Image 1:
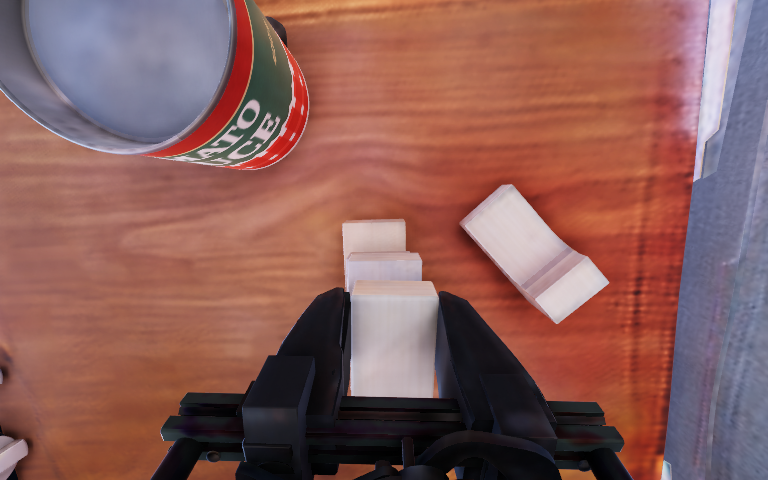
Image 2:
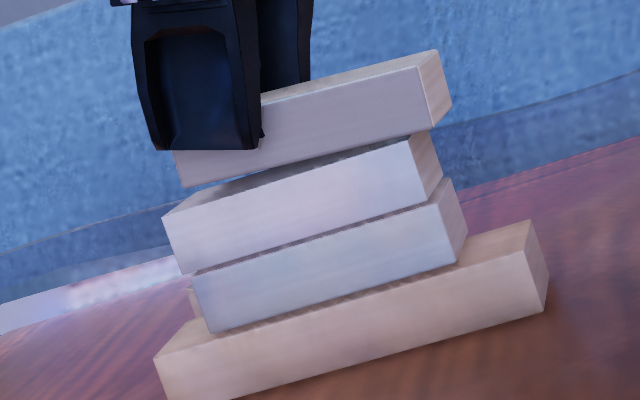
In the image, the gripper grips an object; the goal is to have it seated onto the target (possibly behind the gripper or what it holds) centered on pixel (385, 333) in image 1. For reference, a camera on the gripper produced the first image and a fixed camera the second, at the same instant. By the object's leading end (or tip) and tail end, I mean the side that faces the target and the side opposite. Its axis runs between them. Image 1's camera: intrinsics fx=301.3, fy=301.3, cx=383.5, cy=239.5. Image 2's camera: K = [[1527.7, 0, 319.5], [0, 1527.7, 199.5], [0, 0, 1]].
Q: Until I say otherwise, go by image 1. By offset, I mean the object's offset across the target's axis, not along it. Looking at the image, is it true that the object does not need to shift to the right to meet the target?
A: Yes
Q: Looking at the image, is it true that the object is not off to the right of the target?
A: No
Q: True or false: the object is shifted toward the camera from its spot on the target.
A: False
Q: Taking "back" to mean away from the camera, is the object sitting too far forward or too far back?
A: too far back
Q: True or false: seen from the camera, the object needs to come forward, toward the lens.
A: True
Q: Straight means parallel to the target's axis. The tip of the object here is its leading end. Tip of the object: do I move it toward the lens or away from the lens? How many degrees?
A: Away from the lens, 4°
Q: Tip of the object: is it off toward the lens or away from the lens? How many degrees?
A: Toward the lens, 4°
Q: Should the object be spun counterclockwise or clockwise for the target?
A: Counterclockwise
